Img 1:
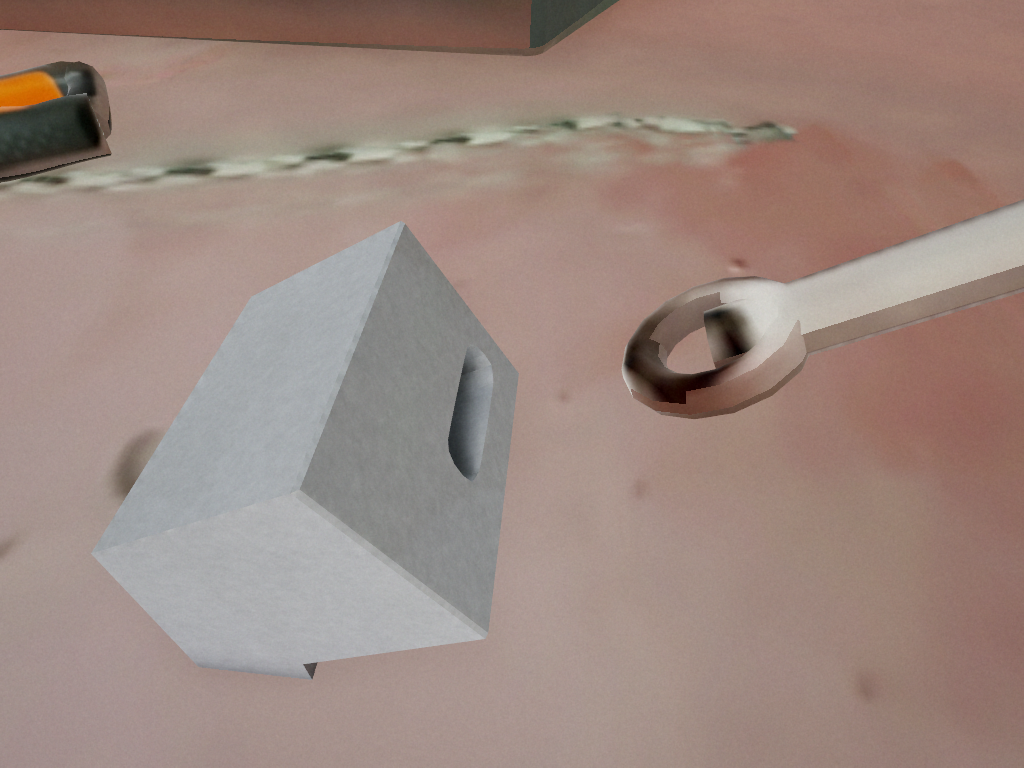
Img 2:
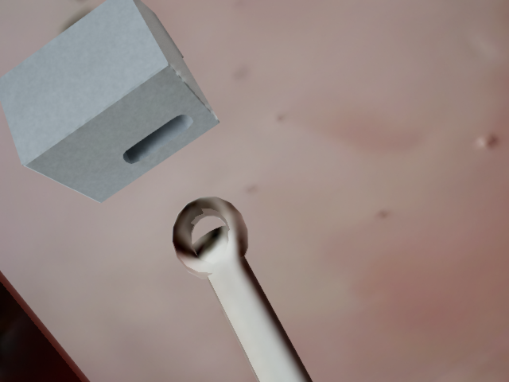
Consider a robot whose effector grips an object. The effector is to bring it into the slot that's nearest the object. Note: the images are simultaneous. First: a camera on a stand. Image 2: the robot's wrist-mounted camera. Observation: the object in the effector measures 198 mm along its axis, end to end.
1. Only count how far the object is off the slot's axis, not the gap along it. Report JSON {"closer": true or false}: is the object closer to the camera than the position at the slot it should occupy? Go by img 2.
{"closer": false}

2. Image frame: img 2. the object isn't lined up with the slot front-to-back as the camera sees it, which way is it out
back, away from the camera
